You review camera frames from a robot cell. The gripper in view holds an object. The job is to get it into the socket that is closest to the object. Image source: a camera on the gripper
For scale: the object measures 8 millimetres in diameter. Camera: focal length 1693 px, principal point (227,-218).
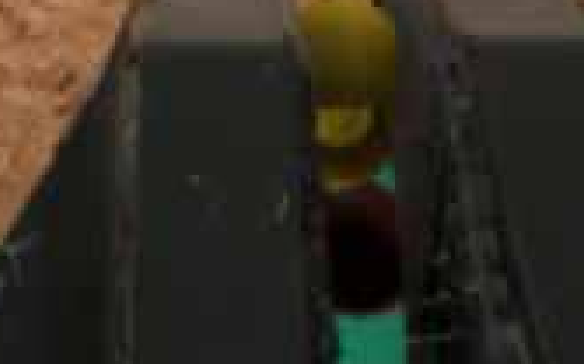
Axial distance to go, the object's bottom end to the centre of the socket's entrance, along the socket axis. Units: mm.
Unclear from nearly end-on: probably 0 to 13 mm. A side view would settle it.
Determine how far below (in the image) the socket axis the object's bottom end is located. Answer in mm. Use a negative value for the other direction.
-3
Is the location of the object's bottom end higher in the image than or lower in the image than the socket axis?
higher
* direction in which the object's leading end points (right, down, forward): [0.04, 0.56, 0.83]
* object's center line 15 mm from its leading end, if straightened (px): (338,147)
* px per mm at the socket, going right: 14.1
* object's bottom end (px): (336,193)
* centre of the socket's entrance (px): (357,247)
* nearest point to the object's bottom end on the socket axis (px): (358,235)
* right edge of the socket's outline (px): (418,247)
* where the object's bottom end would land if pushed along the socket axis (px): (335,206)
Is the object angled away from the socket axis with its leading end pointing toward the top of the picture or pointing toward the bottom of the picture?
down
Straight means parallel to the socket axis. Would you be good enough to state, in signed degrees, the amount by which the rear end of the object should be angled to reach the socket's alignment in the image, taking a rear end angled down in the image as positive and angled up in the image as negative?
+10°
